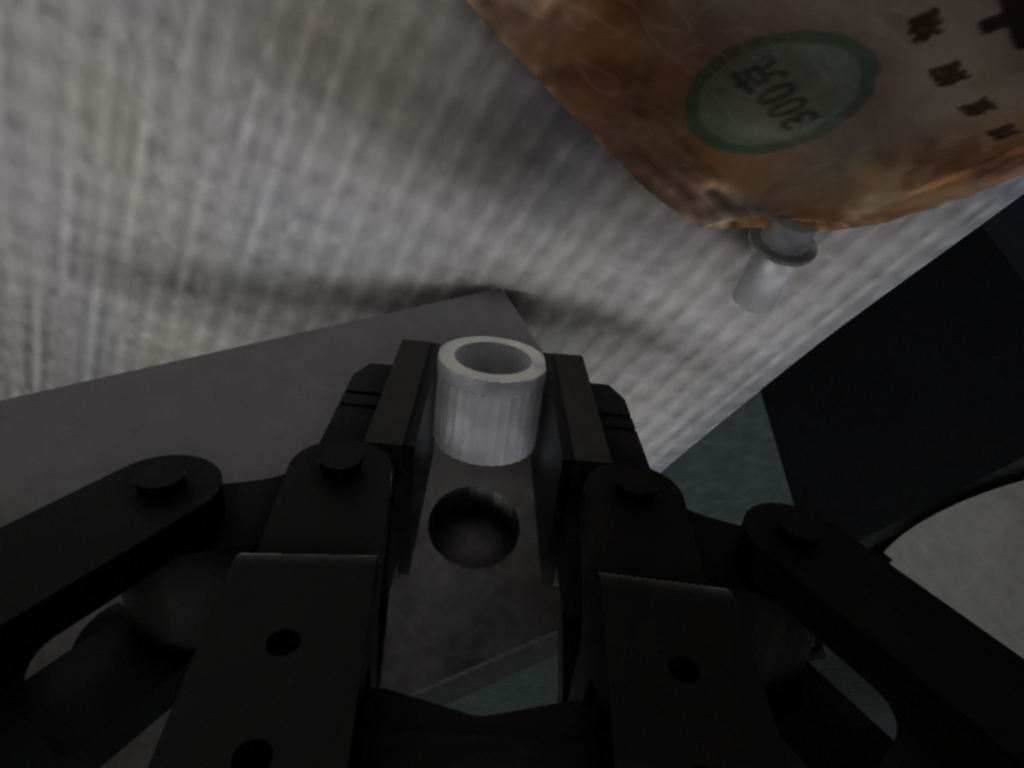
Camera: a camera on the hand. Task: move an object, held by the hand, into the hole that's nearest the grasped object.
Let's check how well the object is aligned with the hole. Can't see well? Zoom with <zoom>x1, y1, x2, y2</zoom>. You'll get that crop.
<zoom>320, 290, 680, 650</zoom>
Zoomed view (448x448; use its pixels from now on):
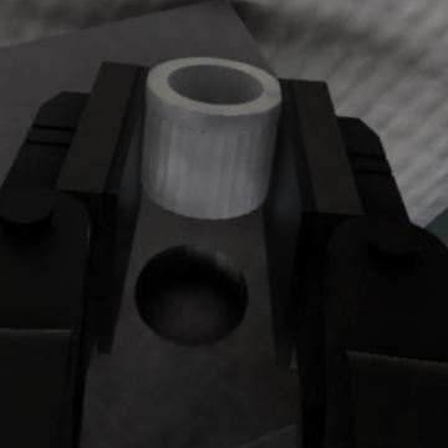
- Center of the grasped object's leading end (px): [204, 186]
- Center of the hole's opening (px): [191, 292]
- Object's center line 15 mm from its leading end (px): [214, 93]
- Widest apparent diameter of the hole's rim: 113 px
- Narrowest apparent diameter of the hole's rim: 100 px
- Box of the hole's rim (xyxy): [134, 244, 248, 345]
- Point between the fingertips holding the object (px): [208, 152]
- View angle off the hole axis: 30°
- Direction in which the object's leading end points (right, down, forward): [-0.11, 0.89, 0.44]
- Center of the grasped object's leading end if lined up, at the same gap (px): [203, 185]
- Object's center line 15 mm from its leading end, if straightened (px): [212, 118]
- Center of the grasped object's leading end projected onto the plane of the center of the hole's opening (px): [192, 293]

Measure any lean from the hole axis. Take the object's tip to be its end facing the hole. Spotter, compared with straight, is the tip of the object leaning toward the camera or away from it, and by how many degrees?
Toward the camera, 22°
